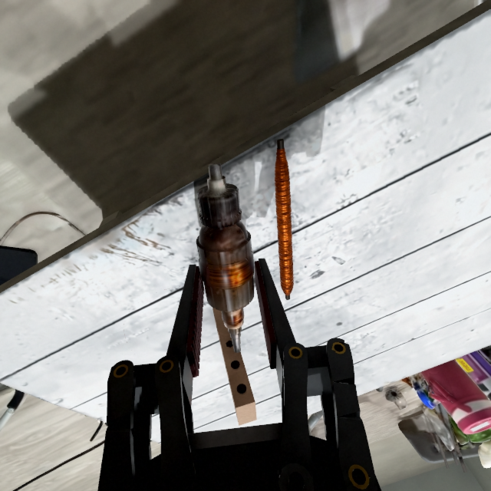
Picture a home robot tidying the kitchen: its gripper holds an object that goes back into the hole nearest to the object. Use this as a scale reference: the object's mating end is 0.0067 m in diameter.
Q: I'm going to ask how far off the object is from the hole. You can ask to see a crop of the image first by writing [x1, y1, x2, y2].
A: [190, 300, 290, 400]
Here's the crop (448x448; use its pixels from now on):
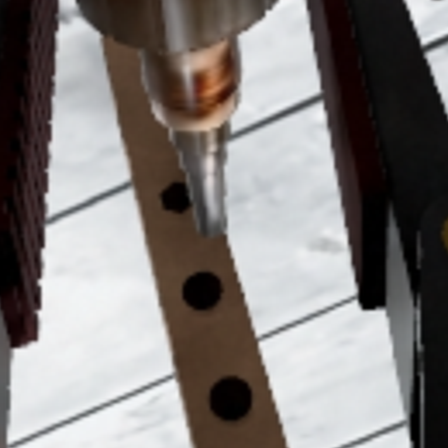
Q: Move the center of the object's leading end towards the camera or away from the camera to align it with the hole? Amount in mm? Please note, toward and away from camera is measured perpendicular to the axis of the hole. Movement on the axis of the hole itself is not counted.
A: towards, 3 mm
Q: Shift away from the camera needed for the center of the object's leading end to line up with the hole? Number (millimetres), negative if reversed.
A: -3
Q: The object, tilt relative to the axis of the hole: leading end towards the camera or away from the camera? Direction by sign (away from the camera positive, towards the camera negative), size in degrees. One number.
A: -6
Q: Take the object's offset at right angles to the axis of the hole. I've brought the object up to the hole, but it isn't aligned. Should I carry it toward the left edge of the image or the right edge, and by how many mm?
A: The left edge, 3 mm
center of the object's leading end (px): x=211, y=226
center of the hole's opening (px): x=202, y=290
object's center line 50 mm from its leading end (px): x=186, y=19
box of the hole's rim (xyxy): [182, 271, 222, 310]
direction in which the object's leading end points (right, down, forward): [0.07, 0.86, 0.50]
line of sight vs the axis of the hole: 30 deg
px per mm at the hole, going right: 5.4
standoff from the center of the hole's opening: 14 mm
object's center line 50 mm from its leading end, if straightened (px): x=186, y=44
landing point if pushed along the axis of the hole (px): x=217, y=270
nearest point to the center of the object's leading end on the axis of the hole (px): x=195, y=246
